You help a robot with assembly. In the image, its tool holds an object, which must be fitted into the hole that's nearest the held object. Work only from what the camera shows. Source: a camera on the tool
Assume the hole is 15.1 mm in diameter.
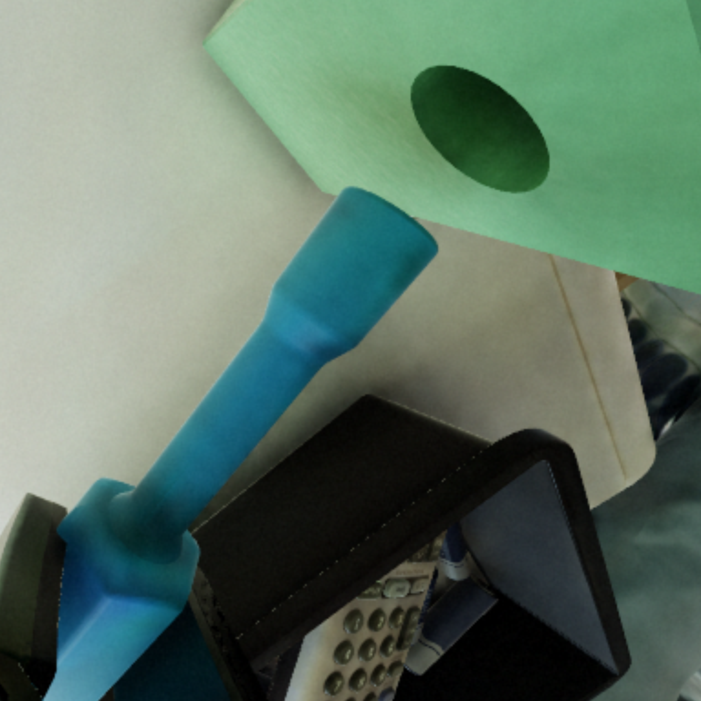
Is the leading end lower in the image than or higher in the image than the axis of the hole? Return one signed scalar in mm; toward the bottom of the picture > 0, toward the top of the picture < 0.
0.2
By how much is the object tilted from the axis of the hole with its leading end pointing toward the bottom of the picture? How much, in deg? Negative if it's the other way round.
-8
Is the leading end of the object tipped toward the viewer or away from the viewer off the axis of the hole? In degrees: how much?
4° toward
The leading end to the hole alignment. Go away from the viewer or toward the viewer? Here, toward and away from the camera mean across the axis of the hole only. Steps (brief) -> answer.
Leading end at (391, 217), hole at (473, 133)
Gap along the axis ≈ 8.5 mm
Pushed straight in, it lands at (458, 151)
Its miss has a component of 23.2 px away from the viewer
Scale that way ≈ 5.35 px/mm
Offset = 23.2 / 5.35 = 4.3 mm
Answer: Toward
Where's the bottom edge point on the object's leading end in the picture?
(439, 250)
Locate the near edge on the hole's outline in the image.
(512, 95)
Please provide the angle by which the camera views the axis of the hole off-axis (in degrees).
65
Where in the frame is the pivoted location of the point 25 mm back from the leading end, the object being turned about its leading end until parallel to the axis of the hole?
(228, 377)
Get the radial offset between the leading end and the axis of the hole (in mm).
4.3
